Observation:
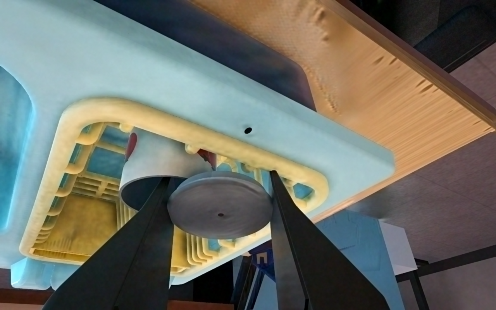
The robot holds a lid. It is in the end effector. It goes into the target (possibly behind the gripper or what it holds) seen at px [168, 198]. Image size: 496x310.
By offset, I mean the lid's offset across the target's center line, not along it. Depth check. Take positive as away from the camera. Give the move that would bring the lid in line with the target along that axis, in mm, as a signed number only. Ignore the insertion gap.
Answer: +11.0
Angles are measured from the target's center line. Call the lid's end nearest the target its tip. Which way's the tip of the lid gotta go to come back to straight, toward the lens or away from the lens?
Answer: Toward
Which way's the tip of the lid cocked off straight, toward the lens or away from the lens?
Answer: Away
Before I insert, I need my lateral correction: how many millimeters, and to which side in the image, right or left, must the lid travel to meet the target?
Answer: 24.1 mm, left
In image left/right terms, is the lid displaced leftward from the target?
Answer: No
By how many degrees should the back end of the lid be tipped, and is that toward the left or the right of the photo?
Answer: 3°, toward the right.
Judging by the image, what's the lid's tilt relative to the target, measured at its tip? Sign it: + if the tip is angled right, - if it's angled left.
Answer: 3°
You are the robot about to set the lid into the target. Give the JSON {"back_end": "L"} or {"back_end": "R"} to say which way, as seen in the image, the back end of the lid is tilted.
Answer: {"back_end": "L"}
